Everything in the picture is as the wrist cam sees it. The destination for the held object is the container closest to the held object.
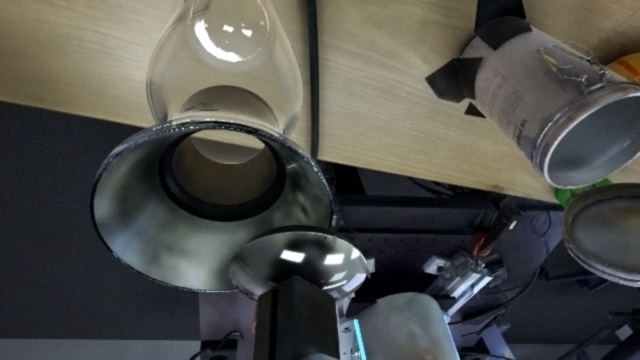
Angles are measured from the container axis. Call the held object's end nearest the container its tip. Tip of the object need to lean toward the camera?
No
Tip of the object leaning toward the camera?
Yes
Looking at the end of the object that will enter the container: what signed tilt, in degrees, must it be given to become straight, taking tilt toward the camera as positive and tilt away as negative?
-5°
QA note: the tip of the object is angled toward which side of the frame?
Right
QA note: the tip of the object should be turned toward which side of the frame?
Left
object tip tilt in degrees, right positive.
6
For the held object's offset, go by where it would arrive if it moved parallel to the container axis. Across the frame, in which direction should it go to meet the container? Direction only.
left
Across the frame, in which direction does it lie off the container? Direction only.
right
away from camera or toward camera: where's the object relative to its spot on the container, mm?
away from camera, 16 mm
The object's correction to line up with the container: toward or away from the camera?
Toward
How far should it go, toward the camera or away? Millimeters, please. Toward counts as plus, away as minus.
+16 mm
